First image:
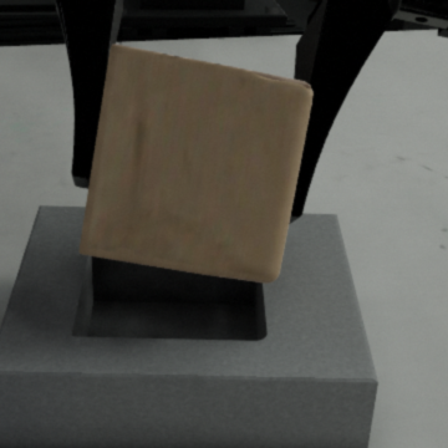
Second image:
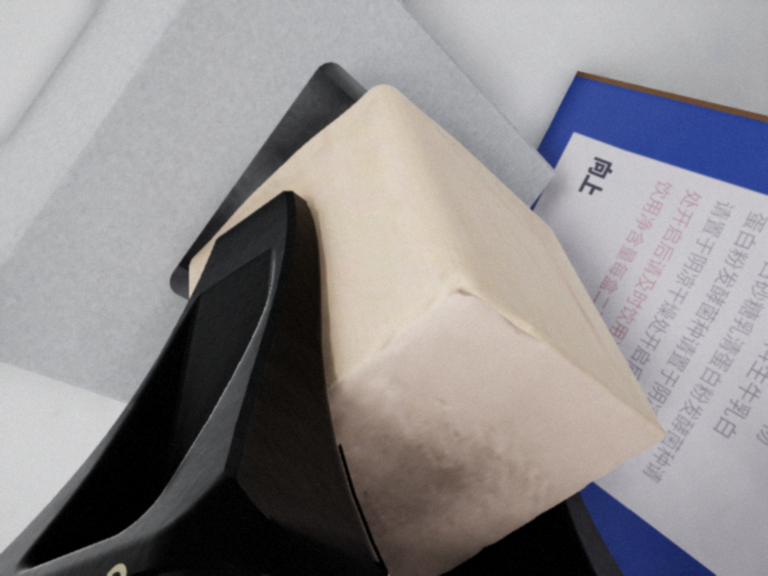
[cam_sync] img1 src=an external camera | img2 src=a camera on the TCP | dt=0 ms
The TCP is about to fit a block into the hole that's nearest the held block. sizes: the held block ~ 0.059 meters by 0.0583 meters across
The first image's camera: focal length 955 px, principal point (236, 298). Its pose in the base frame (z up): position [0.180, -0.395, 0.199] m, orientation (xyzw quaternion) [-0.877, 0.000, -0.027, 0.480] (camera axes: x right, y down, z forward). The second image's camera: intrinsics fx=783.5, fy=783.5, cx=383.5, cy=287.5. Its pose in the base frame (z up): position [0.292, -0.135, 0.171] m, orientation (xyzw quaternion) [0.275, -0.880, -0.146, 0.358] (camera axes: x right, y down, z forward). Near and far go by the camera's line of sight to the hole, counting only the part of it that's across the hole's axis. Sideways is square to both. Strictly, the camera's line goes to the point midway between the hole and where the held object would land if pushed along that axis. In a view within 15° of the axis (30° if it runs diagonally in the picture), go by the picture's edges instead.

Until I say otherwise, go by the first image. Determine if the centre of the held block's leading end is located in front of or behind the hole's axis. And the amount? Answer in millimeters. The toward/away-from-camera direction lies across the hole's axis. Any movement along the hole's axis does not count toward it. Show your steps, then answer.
The first image: leading end at (176, 257), hole at (172, 287)
The second image: leading end at (374, 243), hole at (335, 234)
Let g be the gap along the axis, d the offset away from the first image's camera, and s the offset to the right in the first image
s ≈ 1.2 mm
In the first image it looks 9.6 mm out along the axis: 0.85 g + 0.53 d = 9.6
In the second image it looks -3.7 mm across the axis (down is positive): 1.0 d + 0.08 s = -3.7
Solving: g = 13.7 mm, d = -3.8 mm
Answer: 3.8 mm in front
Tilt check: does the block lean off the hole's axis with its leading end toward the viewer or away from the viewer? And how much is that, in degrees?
22° toward
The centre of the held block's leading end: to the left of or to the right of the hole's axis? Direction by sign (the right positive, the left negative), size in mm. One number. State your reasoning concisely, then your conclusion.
Leading end at (176, 257), hole at (172, 287)
Gap along the axis ≈ 13.8 mm
Pushed straight in, it lands at (176, 293)
Its miss has a component of 3.5 px to the right
Scale that way ≈ 3.05 px/mm
Offset = 3.5 / 3.05 = 1.1 mm
Answer: 1.1
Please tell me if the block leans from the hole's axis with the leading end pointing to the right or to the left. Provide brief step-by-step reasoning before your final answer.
Leading end at (176, 257)
50 mm back along its center line: (204, 100)
If it were straight, that would be at (179, 108)
The difference has a component of 25.5 px to the right
At about 3.32 px/mm, that's 25.5 / 3.32 = 7.7 mm
Its rear end leans asin(7.7 / 50) = 9° that way, so its leading end points to the left
Answer: Left
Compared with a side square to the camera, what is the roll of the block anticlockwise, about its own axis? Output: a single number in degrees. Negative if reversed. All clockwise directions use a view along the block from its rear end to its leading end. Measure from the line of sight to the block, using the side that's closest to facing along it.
3
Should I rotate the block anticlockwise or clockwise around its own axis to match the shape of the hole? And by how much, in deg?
1° clockwise
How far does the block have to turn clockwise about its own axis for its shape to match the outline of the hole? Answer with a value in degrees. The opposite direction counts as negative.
1
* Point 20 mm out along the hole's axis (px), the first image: (173, 234)
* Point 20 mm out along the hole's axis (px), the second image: (382, 271)
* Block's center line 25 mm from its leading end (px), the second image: (397, 322)
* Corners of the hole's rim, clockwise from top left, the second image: (327, 54), (476, 191), (342, 373), (162, 287)
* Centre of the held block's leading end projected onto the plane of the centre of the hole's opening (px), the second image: (342, 218)
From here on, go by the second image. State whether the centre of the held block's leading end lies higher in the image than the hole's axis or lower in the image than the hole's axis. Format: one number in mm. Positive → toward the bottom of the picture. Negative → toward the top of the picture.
-3.7
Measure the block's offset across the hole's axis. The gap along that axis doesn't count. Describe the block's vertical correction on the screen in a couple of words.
Move it down
